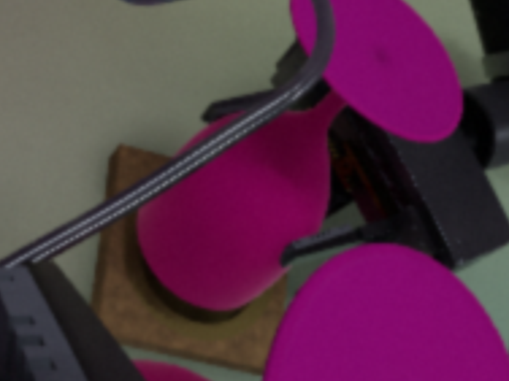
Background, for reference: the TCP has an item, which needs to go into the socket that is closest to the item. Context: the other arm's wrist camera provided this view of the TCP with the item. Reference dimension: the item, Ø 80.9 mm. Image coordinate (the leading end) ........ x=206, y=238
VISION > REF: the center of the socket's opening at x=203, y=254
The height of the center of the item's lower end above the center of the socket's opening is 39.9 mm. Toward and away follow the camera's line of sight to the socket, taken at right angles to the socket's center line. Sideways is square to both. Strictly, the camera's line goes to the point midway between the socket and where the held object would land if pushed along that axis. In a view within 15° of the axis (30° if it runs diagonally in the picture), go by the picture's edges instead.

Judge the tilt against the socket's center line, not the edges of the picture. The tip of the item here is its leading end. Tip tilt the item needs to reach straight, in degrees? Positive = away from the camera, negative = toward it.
+6°
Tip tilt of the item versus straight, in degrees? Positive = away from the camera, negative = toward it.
-6°
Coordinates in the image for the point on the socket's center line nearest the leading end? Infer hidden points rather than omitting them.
x=232, y=236
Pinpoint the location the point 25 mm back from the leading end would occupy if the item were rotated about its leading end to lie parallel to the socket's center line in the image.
x=226, y=225
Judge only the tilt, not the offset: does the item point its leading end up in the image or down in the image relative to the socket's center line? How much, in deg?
7° down
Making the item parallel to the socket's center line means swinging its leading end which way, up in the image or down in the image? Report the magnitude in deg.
7° up
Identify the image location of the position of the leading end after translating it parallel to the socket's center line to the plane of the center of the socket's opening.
x=179, y=256
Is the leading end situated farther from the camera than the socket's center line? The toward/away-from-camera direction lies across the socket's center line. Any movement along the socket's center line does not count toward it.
no
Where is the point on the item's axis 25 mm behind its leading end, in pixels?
x=226, y=218
